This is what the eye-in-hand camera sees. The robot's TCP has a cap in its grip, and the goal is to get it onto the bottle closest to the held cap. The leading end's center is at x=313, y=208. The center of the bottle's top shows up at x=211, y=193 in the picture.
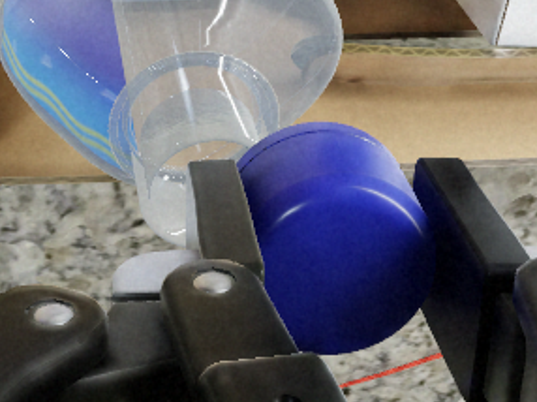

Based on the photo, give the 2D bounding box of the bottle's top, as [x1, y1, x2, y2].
[139, 133, 284, 249]
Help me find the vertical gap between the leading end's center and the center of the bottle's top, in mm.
12.5 mm
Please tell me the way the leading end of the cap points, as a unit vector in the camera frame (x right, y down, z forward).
[-0.05, -0.41, 0.91]
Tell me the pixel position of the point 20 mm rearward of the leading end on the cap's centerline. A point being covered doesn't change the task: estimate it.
x=336, y=270
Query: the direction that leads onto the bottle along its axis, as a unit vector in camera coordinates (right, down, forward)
[-0.13, -0.58, 0.81]
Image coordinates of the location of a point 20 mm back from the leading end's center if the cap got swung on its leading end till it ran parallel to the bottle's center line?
x=344, y=290
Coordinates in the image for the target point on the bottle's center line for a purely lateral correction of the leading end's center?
x=223, y=239
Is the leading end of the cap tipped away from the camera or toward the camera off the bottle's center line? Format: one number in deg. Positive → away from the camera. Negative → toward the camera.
12
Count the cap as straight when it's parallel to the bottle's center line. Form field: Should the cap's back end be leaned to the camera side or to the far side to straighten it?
The back end should be leaned 12° to the far side.
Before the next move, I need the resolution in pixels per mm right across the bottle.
5.8
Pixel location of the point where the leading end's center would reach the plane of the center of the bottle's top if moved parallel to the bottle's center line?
x=296, y=163
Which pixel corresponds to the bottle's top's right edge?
x=282, y=171
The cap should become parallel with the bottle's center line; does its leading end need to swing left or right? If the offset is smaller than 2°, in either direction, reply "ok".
ok
